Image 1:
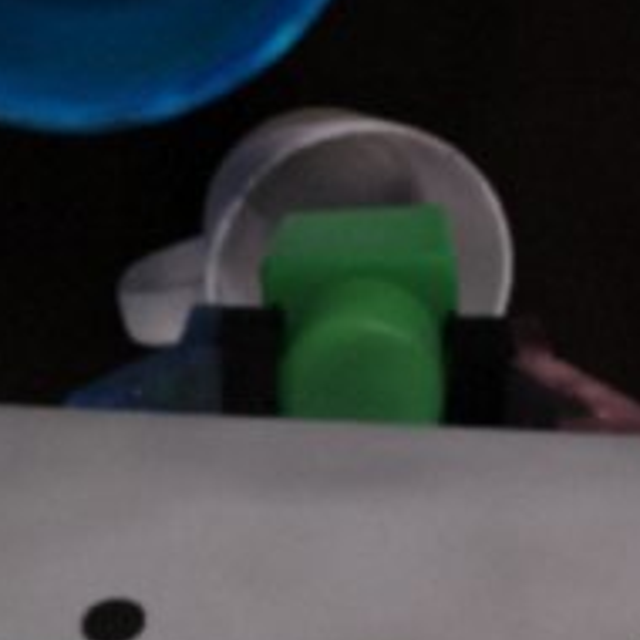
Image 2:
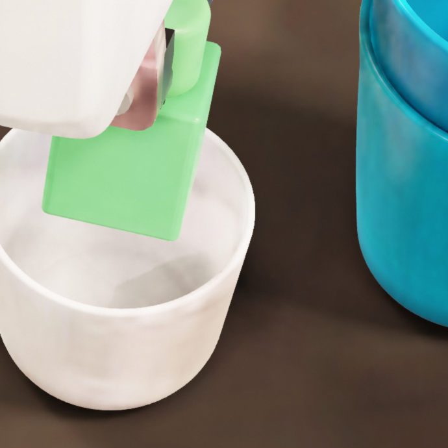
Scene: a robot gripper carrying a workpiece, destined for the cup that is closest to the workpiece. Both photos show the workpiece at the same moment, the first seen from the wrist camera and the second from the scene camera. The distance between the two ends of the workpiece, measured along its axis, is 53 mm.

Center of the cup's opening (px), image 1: (361, 279)
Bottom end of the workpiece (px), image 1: (368, 286)
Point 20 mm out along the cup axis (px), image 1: (388, 314)
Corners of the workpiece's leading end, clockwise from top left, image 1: (281, 212), (446, 202), (454, 359), (294, 366)
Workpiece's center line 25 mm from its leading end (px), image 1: (364, 330)
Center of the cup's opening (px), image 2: (118, 201)
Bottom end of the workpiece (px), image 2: (120, 188)
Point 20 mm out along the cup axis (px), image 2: (122, 148)
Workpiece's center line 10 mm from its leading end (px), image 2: (126, 154)
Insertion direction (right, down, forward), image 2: [-0.14, 0.58, 0.80]
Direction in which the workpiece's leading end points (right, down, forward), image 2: [-0.21, 0.76, 0.61]
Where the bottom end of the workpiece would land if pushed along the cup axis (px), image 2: (119, 202)
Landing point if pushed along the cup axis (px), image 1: (362, 278)
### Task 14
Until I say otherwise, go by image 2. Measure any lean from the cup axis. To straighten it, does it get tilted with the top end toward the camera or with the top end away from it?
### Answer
Top toward
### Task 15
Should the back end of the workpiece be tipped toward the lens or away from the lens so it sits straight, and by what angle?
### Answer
Toward the lens, 15°
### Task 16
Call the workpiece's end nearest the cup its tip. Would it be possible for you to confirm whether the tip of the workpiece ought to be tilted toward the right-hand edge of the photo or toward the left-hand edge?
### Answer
It ought to be tilted toward the right-hand edge.
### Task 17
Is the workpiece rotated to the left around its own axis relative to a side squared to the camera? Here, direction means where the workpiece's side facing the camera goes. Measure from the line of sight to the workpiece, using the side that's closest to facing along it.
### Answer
Yes
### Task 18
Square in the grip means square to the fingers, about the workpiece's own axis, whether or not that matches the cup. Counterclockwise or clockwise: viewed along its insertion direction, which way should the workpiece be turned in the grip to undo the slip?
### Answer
It should be turned clockwise in the grip.
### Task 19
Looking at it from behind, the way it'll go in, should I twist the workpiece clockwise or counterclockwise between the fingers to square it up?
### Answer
clockwise
